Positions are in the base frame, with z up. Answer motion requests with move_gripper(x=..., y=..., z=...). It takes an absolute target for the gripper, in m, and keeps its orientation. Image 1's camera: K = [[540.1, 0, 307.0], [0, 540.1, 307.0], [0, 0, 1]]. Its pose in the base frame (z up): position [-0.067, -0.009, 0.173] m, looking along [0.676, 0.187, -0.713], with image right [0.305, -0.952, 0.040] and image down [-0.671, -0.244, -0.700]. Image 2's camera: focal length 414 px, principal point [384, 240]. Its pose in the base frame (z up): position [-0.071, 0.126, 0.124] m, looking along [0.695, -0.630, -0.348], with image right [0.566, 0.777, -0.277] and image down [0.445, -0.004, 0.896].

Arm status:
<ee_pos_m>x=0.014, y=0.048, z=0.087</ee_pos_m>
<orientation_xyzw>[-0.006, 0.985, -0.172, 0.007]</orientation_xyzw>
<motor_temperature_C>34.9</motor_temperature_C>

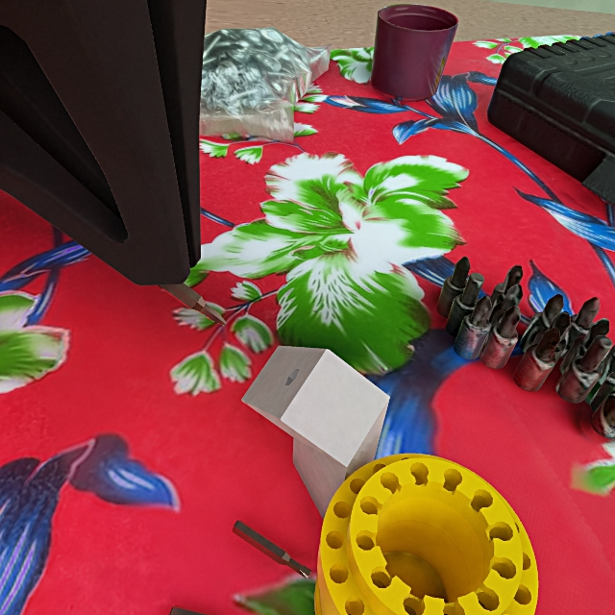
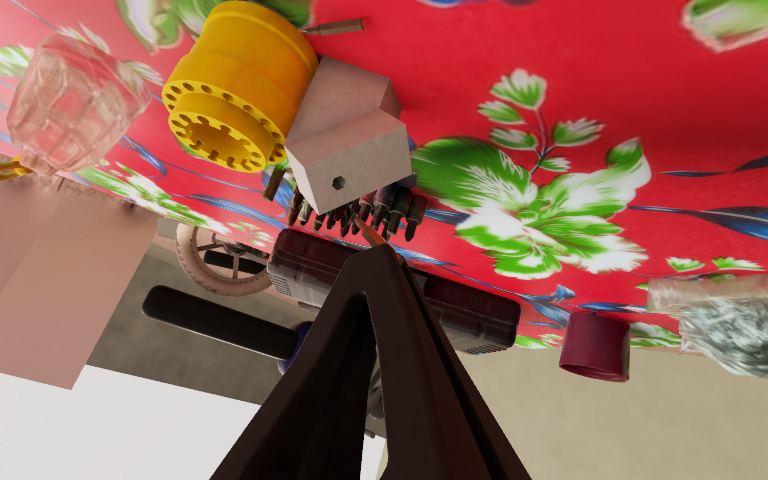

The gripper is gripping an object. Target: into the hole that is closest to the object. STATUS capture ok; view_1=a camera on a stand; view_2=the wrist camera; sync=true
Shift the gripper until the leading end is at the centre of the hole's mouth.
move_gripper(x=0.016, y=0.031, z=0.070)

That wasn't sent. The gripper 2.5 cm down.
move_gripper(x=0.014, y=0.048, z=0.062)
